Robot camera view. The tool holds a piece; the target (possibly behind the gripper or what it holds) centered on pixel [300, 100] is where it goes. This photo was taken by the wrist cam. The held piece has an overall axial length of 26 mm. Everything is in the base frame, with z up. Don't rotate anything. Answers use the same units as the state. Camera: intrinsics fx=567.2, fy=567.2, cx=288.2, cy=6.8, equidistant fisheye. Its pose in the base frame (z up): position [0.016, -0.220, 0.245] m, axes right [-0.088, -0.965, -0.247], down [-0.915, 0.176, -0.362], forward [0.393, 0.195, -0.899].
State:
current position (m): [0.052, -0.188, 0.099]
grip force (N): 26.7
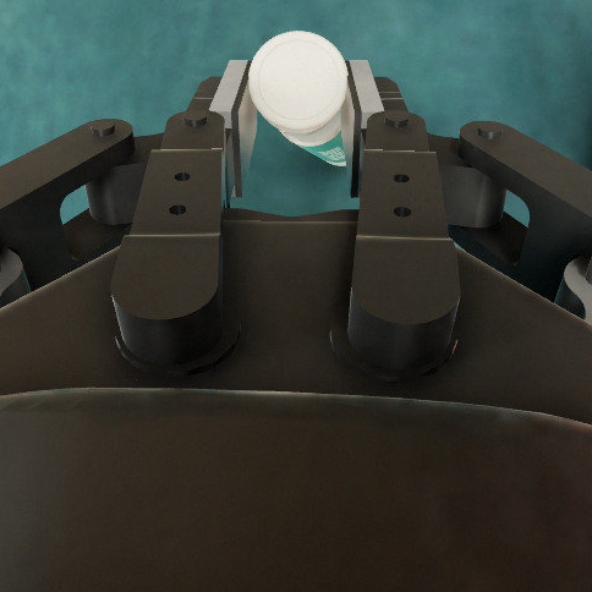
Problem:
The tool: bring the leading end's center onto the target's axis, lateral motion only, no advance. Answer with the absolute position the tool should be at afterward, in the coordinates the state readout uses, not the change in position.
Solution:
[0.050, -0.188, 0.099]
